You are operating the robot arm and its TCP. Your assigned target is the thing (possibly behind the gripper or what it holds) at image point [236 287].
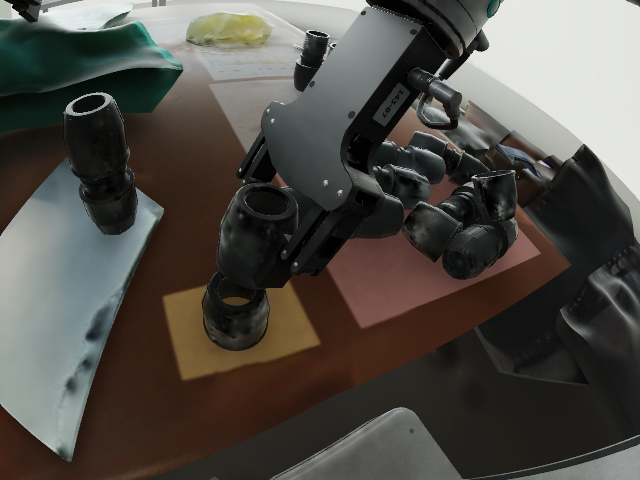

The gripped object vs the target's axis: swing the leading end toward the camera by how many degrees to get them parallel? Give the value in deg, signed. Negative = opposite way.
-7
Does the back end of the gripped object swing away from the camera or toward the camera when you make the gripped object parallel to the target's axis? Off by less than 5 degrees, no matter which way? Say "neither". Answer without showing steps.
toward
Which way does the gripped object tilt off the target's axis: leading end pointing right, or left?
left
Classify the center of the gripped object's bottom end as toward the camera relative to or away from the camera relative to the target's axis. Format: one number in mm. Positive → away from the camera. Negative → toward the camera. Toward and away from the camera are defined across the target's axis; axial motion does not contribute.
17.4
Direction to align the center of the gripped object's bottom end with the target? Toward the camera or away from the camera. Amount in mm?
toward, 17.4 mm
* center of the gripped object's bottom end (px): (253, 259)
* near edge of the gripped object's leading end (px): (252, 289)
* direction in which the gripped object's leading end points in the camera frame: [-0.29, 0.71, 0.64]
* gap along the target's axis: 6.3 mm
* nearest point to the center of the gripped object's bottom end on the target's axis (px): (236, 282)
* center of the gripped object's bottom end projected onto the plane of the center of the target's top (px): (252, 265)
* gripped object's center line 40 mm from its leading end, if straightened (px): (258, 214)
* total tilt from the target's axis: 8 degrees
